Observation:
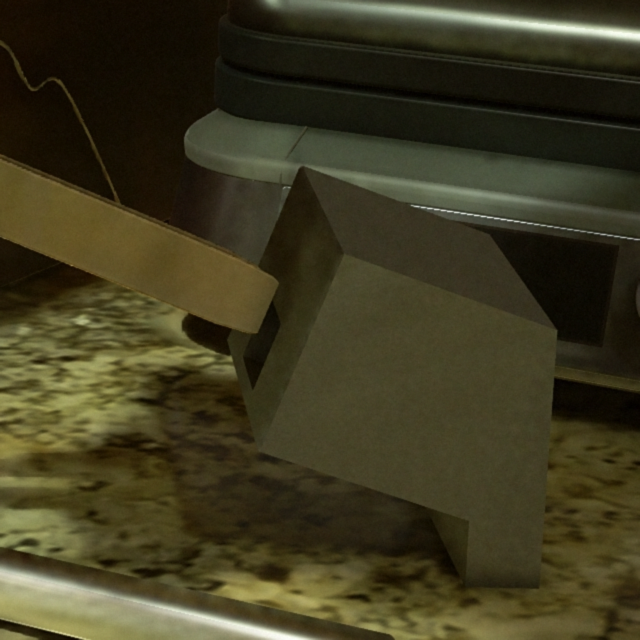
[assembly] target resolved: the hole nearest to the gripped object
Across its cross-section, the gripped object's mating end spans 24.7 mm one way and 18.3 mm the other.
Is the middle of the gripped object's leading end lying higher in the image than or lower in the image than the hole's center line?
Higher
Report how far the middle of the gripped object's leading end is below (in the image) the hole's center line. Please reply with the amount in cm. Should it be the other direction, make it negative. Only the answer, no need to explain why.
-1.00
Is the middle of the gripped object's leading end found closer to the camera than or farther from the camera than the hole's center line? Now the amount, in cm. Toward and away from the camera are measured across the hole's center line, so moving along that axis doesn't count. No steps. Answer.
Closer, 0.47 cm
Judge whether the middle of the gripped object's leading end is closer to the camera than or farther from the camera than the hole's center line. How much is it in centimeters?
Closer, 0.47 cm
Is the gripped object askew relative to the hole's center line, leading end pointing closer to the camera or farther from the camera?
Farther
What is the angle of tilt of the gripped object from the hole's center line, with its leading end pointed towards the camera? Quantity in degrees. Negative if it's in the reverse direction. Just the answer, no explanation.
-2
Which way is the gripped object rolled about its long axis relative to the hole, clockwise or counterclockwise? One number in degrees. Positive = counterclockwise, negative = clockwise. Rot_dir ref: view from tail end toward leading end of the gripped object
+11
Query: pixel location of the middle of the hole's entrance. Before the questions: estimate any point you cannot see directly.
[261, 340]
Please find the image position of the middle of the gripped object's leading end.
[258, 300]
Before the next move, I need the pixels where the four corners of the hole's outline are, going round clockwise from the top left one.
[269, 292], [281, 324], [252, 391], [242, 356]
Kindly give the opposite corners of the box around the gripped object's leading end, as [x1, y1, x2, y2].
[237, 266, 280, 335]
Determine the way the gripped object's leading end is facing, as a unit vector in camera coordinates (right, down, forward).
[0.89, 0.37, 0.28]
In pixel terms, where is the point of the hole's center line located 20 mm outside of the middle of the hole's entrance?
[193, 317]
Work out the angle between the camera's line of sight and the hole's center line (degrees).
77°
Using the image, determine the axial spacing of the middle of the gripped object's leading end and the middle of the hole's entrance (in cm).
0.54 cm
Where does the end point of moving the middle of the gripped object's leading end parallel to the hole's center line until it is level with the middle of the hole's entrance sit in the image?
[277, 307]
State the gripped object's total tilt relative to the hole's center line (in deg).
4°
